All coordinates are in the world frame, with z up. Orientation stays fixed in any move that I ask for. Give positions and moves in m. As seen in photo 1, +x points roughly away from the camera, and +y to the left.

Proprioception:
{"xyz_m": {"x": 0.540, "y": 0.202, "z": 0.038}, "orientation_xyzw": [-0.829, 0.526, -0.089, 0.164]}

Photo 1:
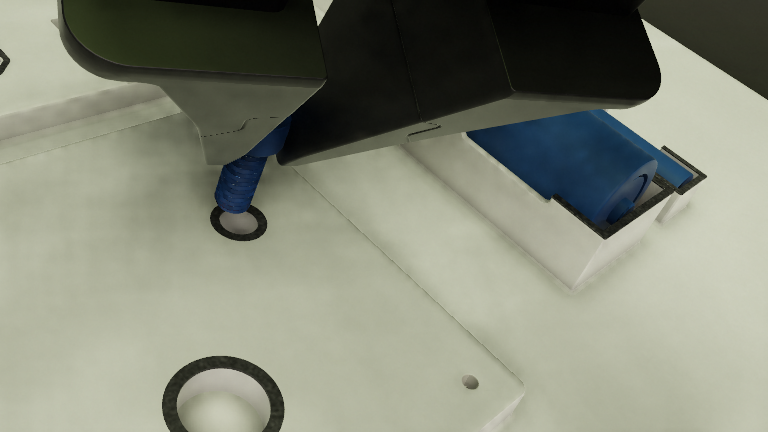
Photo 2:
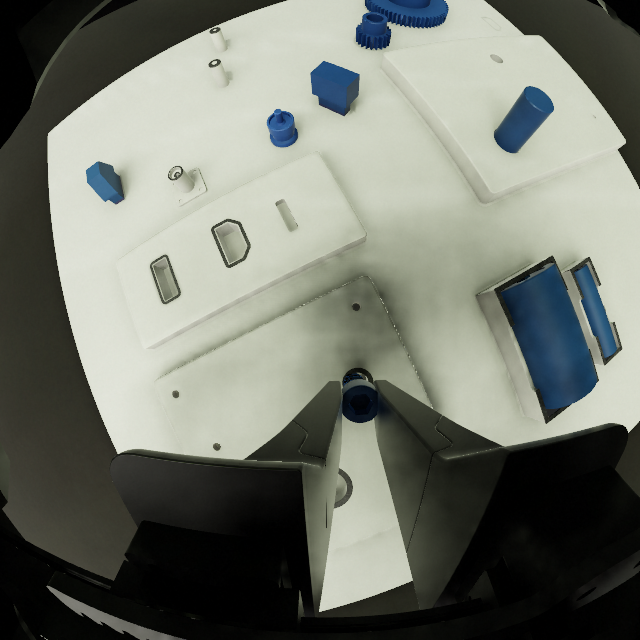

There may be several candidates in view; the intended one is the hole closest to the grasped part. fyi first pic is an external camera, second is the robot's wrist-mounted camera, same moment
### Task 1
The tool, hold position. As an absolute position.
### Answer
{"x": 0.540, "y": 0.202, "z": 0.038}
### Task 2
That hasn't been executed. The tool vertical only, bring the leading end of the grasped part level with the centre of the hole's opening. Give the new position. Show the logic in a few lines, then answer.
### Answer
Now at {"x": 0.540, "y": 0.202, "z": 0.038}
Move by {"x": 0.000, "y": 0.000, "z": -0.006}
x: 0.540 + 0.000 = 0.540
y: 0.202 + 0.000 = 0.202
z: 0.038 - 0.006 = 0.032
So: {"x": 0.540, "y": 0.202, "z": 0.032}
